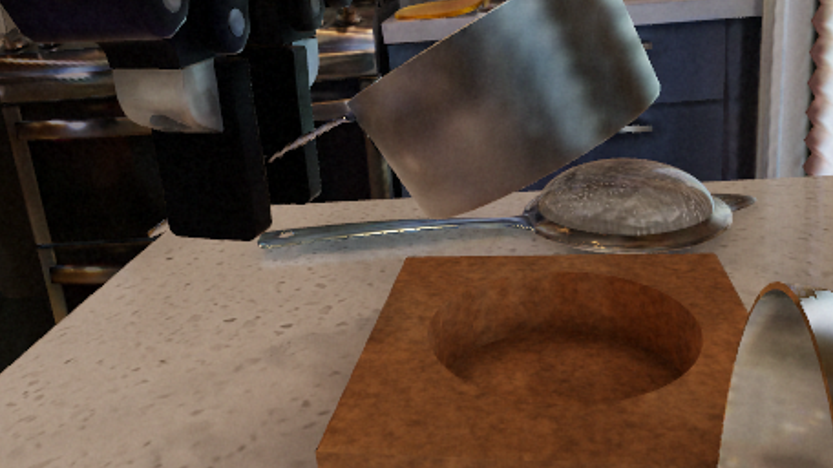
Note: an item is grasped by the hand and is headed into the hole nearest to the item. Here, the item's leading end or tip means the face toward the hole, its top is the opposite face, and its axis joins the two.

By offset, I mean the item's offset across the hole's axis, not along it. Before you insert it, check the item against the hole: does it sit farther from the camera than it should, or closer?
Closer
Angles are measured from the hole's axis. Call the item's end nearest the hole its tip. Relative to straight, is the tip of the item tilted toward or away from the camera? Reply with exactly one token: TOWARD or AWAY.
TOWARD
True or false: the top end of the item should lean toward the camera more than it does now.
True
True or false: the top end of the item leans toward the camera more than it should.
False
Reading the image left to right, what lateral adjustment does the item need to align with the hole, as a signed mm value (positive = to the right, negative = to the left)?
+2.5 mm
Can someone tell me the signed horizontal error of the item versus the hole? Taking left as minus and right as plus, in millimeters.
-2.5 mm
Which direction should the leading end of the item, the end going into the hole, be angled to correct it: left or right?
left
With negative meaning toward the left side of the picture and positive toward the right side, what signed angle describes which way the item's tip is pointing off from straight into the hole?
+27°
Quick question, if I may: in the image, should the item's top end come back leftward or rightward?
It should come back 27° rightward.
